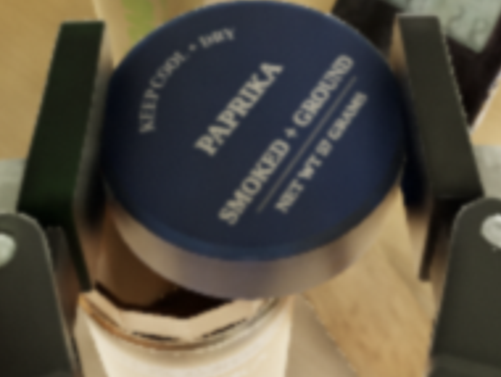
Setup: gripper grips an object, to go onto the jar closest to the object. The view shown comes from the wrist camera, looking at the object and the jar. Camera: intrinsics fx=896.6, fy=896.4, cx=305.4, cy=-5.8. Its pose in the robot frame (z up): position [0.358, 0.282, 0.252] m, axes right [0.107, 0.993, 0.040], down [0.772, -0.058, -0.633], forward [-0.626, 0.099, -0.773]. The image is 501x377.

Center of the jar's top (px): [181, 197]
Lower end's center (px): [253, 157]
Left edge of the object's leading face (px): [103, 172]
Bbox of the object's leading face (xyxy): [103, 43, 400, 300]
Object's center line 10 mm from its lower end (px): [252, 124]
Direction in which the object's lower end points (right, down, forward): [-0.03, 0.67, 0.74]
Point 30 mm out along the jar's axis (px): [167, 107]
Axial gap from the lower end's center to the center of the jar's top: 13.2 mm
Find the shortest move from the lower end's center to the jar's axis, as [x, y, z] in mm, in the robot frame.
[-0.5, -13.1, 0.0]
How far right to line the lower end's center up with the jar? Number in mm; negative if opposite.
-13.0
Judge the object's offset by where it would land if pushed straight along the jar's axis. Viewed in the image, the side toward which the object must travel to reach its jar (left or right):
Left
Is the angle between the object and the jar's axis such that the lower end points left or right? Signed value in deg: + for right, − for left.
0
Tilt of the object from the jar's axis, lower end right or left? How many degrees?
0°
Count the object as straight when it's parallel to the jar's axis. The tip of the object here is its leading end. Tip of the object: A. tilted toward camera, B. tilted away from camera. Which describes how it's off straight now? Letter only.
A
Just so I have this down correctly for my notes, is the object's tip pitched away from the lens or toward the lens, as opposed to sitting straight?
Toward
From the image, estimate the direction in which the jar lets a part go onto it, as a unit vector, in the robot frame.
[0.00, 0.00, -1.00]
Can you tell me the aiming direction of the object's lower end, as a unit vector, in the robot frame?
[0.05, 0.00, -1.00]
